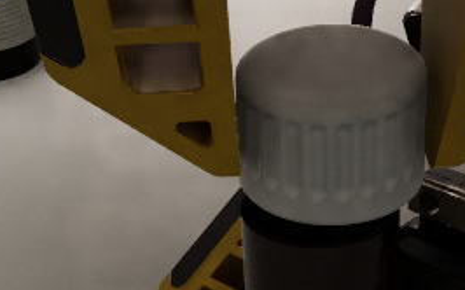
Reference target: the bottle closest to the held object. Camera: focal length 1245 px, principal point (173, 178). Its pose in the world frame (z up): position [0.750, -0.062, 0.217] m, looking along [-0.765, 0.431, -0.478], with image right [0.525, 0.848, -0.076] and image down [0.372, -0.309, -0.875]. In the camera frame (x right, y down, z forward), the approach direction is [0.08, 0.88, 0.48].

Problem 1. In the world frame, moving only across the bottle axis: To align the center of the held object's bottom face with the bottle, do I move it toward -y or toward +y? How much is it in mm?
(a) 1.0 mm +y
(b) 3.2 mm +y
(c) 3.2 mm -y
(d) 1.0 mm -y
c
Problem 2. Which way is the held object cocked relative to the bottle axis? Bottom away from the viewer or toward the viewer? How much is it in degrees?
5° away
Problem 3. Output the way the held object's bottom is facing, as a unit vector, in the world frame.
[-0.08, 0.05, -1.00]
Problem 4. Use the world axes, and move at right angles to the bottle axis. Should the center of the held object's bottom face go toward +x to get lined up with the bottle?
Yes
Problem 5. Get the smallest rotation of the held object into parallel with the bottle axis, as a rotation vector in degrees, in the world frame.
[-3, -5, 0]
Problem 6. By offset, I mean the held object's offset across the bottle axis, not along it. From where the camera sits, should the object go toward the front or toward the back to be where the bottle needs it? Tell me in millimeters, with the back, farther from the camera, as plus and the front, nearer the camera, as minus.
-2.9 mm
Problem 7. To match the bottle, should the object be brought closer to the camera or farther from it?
Closer
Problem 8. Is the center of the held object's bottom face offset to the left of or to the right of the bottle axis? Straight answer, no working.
Right
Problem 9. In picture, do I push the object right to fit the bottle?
No
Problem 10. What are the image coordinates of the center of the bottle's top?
(319, 206)
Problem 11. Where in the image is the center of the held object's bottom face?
(330, 171)
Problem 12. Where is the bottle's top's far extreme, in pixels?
(319, 168)
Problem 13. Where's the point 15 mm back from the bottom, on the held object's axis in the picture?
(330, 91)
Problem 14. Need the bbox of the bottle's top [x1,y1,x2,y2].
[240, 168, 400, 248]
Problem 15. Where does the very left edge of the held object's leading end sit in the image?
(238, 172)
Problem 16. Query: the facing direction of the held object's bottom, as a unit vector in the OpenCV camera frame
[0.07, 0.83, 0.56]
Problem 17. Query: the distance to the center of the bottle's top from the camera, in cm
20.3 cm
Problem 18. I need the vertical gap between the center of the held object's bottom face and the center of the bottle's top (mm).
4.8
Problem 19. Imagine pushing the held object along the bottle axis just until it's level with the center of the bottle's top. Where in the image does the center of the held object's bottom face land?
(330, 197)
